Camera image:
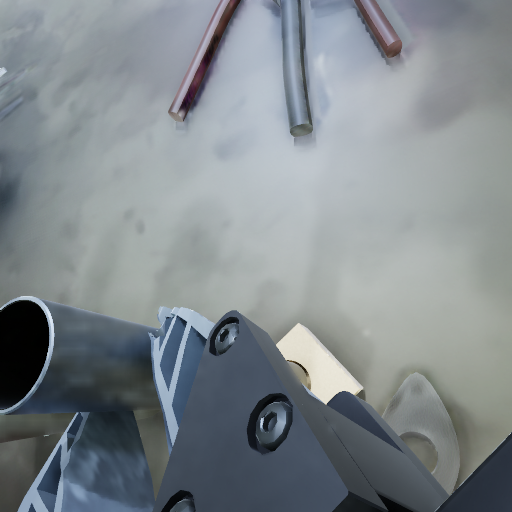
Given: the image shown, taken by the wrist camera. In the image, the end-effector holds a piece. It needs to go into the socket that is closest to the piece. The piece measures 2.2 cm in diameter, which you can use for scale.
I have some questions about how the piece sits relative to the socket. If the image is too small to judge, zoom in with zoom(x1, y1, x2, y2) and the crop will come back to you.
zoom(240, 340, 340, 440)
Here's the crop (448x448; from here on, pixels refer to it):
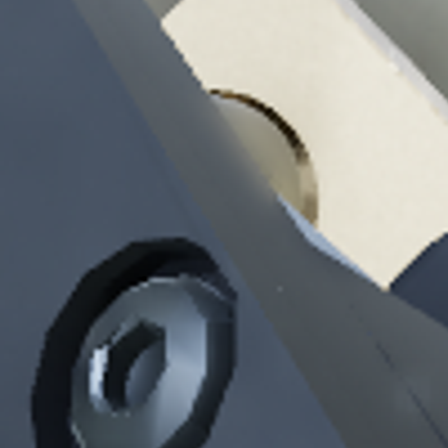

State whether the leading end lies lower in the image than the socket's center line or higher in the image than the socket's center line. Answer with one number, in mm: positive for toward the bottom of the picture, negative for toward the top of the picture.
-0.3

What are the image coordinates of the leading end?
[214, 193]

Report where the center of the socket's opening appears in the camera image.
[216, 196]

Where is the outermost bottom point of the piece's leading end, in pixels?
[215, 292]

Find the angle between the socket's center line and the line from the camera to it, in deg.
13

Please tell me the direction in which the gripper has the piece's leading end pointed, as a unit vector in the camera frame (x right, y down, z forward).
[0.40, 0.32, 0.86]

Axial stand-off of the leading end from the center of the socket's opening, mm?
Can't tell exactly when looking along the axis: probably 0 to 6 mm. A side view would settle it.

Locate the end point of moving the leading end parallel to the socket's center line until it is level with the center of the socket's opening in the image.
[219, 193]
